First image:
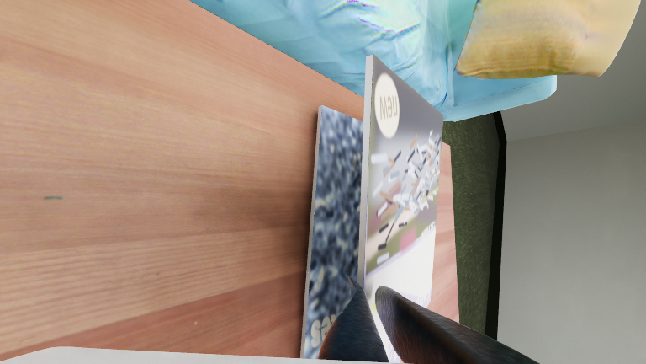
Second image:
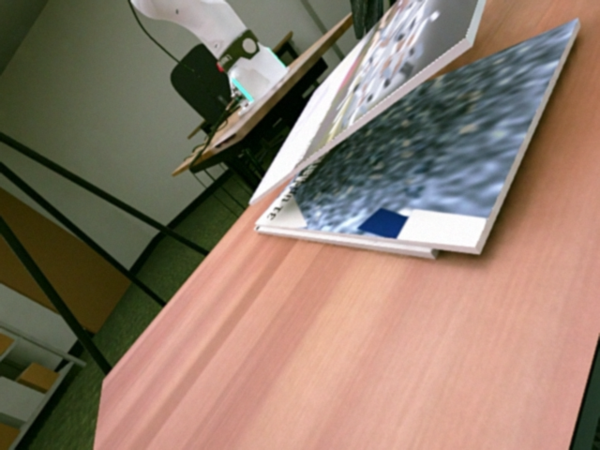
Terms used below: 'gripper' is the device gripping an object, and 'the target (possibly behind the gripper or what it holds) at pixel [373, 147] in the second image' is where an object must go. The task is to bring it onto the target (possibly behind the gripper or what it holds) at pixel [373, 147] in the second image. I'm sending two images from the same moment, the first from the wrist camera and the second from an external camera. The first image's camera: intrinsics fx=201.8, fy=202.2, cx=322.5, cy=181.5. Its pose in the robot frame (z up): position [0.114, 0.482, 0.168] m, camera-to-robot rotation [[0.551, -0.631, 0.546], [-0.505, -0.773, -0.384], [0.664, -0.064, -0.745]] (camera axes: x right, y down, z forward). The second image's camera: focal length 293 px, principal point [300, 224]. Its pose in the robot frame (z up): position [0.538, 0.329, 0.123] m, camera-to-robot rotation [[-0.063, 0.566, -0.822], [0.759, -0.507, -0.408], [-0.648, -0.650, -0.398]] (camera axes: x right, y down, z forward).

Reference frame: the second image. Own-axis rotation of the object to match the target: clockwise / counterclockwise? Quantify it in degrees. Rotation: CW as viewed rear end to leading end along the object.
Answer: 10° clockwise
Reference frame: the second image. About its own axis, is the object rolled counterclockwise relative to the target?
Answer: yes
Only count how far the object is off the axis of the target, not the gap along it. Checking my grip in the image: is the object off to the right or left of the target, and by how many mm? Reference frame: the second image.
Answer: Right, 15.7 mm
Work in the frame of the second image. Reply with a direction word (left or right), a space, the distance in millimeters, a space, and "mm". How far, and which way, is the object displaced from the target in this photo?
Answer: right 15.7 mm
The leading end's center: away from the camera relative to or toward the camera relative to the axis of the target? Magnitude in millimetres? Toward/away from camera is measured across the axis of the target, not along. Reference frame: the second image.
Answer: 12.5 mm away
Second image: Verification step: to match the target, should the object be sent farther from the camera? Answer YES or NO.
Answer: NO
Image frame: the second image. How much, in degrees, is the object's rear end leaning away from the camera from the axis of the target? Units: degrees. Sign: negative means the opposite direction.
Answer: 0
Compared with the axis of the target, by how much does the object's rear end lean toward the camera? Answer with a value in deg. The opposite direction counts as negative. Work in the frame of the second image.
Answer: 0
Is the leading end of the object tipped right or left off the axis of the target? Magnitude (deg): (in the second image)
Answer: 11° right
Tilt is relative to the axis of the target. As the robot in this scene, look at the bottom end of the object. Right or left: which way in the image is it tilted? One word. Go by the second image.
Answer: right
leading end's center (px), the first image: [408, 229]
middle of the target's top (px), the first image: [372, 225]
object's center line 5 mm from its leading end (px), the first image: [414, 231]
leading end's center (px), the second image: [351, 84]
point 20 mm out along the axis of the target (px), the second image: [361, 131]
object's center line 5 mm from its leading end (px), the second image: [347, 80]
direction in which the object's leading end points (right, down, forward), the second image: [0.78, 0.53, 0.32]
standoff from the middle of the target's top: 57.3 mm
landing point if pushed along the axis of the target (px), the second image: [384, 133]
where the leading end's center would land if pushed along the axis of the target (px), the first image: [363, 224]
